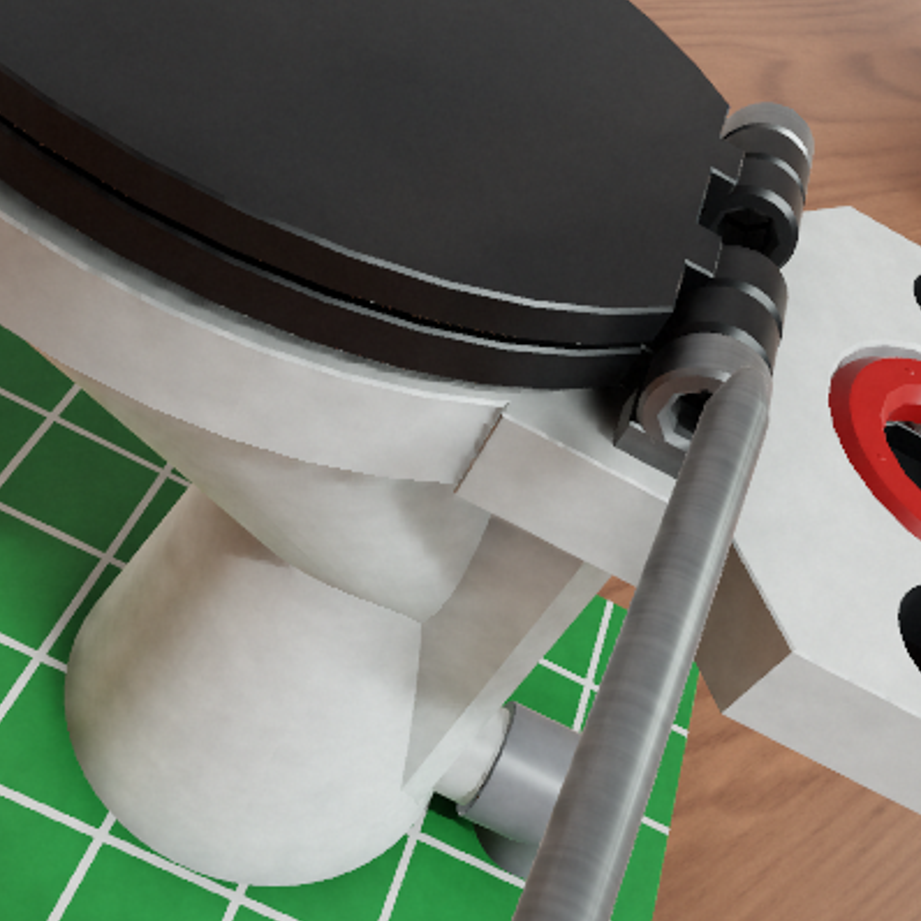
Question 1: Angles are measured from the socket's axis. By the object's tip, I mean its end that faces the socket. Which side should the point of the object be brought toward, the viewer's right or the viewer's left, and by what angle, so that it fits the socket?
The viewer's left, 5.2°
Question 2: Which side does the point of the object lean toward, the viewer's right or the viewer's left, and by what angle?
The viewer's right, 5.2°
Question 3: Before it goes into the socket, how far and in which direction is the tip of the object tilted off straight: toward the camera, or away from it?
4.5° toward the camera
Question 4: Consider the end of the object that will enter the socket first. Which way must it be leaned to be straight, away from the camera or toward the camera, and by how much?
Away from the camera, 4.5°
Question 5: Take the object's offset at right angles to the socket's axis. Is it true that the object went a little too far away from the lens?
No
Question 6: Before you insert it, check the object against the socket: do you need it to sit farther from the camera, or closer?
Farther
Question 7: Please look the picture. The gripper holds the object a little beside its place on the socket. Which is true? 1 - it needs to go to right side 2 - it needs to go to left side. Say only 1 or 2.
2
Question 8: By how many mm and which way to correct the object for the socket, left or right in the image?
3.9 mm left
